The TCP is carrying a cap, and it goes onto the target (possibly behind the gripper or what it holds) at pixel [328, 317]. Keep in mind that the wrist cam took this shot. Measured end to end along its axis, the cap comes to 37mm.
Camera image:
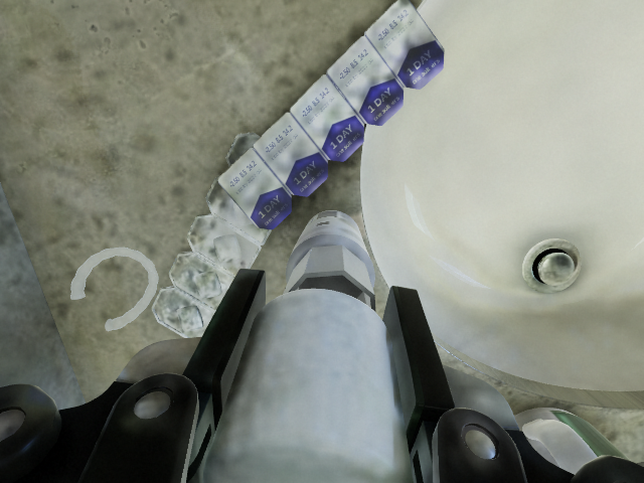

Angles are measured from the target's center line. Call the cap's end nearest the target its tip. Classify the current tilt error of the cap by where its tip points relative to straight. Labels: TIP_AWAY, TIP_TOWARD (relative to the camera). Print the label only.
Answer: TIP_TOWARD
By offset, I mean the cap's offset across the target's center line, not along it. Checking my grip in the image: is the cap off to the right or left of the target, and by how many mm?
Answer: Left, 1.6 mm
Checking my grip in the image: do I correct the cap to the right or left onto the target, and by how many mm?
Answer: Right, 1.6 mm
